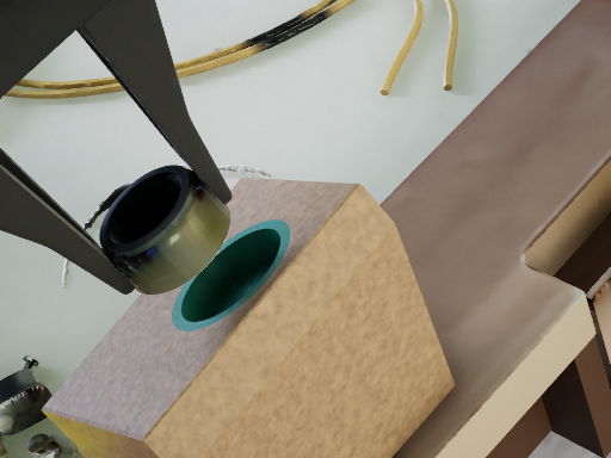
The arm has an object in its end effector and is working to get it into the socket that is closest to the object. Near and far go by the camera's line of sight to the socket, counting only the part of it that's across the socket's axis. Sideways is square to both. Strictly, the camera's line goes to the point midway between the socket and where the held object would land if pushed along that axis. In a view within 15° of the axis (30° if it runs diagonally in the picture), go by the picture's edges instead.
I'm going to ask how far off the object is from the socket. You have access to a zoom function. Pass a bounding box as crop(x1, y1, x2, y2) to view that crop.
crop(80, 140, 320, 380)
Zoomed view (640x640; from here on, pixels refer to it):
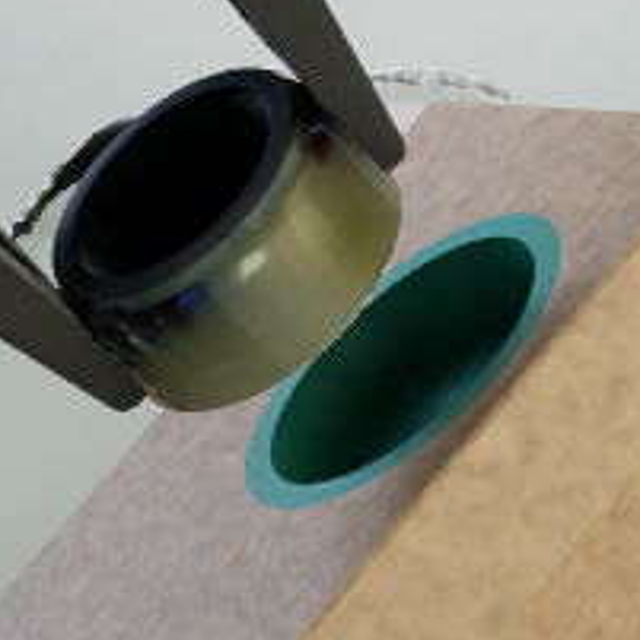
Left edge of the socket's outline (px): (276, 474)

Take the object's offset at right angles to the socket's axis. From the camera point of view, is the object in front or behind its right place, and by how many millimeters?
In front, 8 mm

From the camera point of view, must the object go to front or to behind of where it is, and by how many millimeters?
To behind, 8 mm
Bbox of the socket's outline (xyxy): [270, 236, 535, 484]
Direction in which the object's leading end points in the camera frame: [0.56, 0.63, 0.54]

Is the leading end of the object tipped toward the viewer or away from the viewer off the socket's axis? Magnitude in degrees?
9.4° away

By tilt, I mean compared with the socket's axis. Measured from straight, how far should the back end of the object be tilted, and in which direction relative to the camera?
9.4°, away from the camera
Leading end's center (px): (272, 287)
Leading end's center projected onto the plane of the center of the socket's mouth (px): (387, 410)
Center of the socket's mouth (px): (401, 359)
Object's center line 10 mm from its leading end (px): (216, 228)
